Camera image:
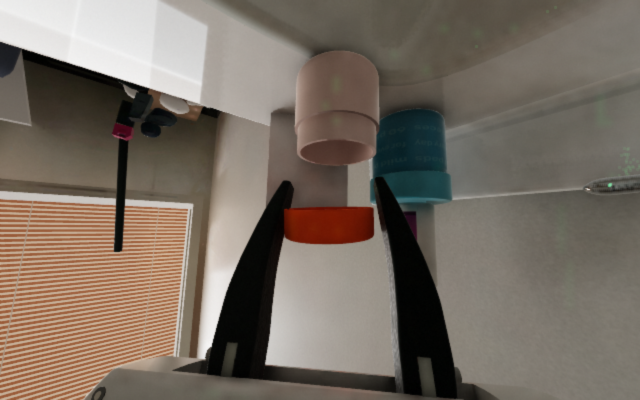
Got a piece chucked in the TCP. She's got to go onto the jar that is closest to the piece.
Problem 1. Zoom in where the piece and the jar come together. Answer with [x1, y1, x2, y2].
[250, 130, 400, 280]
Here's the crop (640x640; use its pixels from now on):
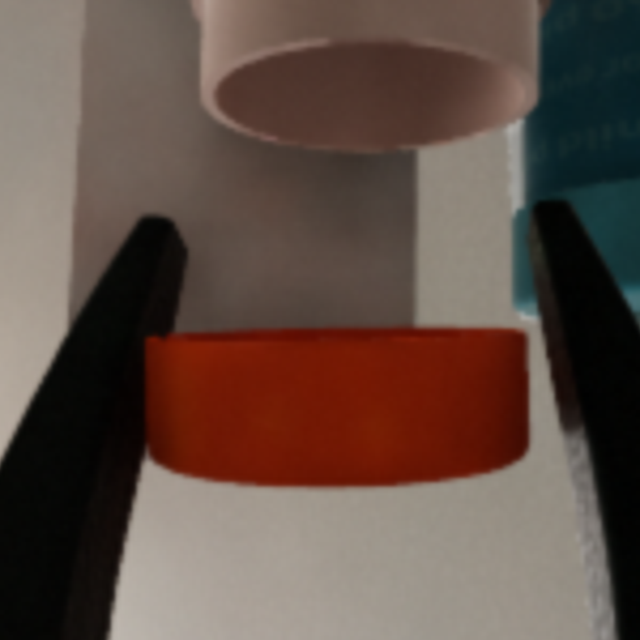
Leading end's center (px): (334, 332)
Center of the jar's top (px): (367, 104)
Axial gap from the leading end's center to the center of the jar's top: 34.9 mm
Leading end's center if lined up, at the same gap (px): (364, 333)
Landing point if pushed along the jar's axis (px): (338, 103)
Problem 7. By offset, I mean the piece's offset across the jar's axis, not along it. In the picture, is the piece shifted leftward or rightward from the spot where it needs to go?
It's shifted leftward.
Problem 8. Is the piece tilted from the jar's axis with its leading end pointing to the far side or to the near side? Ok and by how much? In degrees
Near side, 7.0°
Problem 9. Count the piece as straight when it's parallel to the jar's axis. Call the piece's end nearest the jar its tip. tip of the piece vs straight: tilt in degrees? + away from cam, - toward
-7.0°
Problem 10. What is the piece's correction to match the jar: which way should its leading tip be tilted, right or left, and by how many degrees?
Right, 2.1 degrees
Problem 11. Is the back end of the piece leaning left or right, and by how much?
Right, 2.1°
